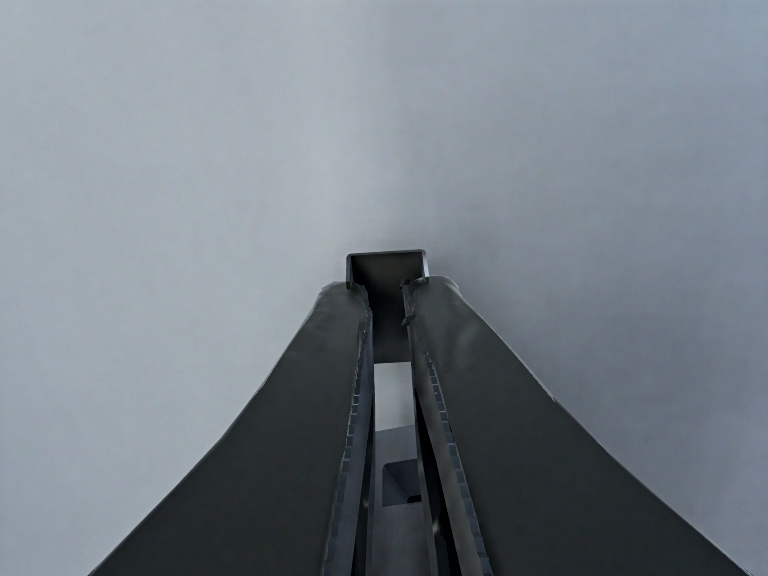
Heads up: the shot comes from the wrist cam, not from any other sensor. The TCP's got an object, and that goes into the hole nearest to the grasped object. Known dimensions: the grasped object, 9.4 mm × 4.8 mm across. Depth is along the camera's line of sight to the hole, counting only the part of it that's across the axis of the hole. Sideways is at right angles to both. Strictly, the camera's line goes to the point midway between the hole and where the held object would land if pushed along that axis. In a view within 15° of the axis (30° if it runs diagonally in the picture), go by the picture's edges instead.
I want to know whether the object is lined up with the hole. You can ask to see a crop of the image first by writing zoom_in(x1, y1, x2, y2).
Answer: zoom_in(220, 176, 620, 576)
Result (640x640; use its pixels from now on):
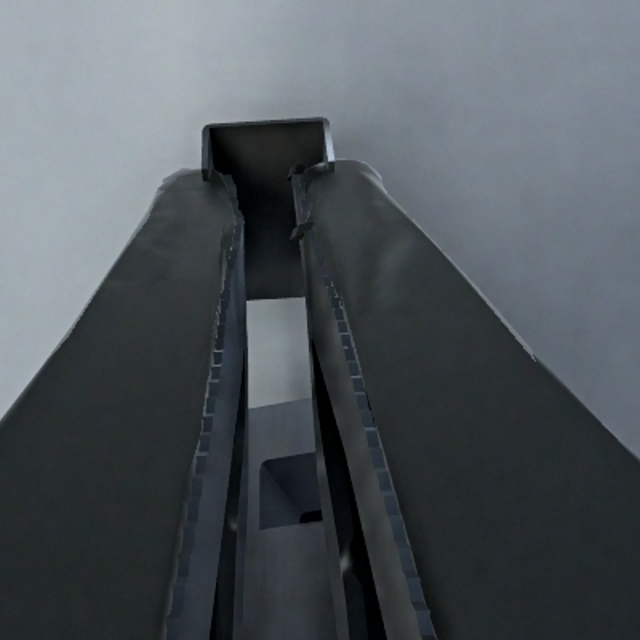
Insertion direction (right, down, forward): [0.33, 0.66, 0.67]

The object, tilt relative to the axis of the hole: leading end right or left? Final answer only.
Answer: Left

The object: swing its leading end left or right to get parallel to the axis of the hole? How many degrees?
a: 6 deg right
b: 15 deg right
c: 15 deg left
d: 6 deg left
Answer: b

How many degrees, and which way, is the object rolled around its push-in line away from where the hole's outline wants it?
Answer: 2° counterclockwise.

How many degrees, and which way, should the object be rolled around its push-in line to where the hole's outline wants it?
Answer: 2° clockwise.
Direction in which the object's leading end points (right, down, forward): [0.05, 0.71, 0.70]
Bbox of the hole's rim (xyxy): [259, 441, 379, 529]
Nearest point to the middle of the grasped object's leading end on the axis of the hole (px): [266, 412]
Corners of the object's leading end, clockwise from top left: [226, 298], [328, 292], [333, 335], [226, 342]
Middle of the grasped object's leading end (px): [278, 316]
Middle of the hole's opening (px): [317, 485]

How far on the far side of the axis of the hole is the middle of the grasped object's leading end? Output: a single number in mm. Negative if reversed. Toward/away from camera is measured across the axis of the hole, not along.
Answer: 8

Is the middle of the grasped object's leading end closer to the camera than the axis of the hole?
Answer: No
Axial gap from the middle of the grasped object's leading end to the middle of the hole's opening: 14 mm
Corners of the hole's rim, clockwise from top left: [259, 460], [373, 441], [379, 512], [259, 529]

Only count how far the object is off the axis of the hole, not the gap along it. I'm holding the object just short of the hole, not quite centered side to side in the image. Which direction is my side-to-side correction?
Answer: Leftward.
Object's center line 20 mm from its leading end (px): [267, 152]
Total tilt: 16 deg
